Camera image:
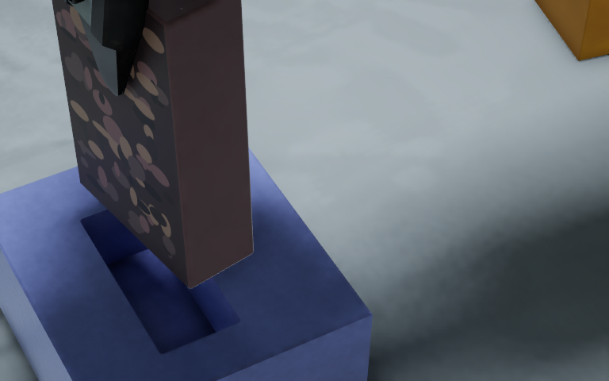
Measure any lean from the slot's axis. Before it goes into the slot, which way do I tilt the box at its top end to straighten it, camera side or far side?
Camera side
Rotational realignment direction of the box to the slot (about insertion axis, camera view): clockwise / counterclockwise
clockwise
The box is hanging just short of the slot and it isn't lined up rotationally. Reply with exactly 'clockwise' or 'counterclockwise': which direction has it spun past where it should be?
counterclockwise
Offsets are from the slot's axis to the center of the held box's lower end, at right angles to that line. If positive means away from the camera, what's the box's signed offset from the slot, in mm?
-3.5 mm
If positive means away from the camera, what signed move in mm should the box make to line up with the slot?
+3.5 mm
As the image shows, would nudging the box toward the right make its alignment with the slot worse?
Yes
